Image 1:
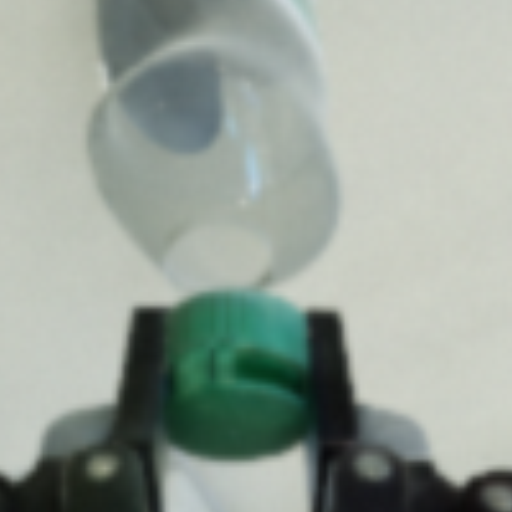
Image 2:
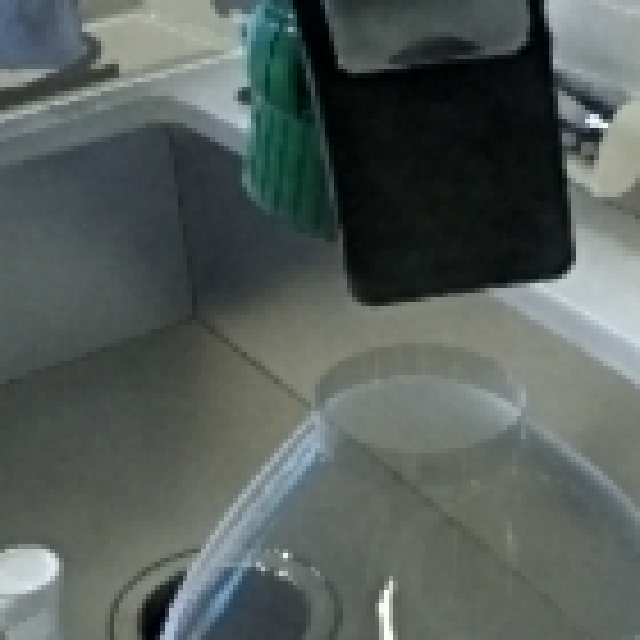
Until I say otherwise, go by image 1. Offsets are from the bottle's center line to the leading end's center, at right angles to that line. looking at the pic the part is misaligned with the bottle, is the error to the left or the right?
to the right
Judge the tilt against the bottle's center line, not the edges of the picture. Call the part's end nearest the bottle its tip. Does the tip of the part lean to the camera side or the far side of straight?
It leans to the camera side, by 11°.
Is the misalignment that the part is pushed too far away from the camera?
No
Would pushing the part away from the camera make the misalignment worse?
No
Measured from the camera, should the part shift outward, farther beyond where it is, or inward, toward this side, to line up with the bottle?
Outward
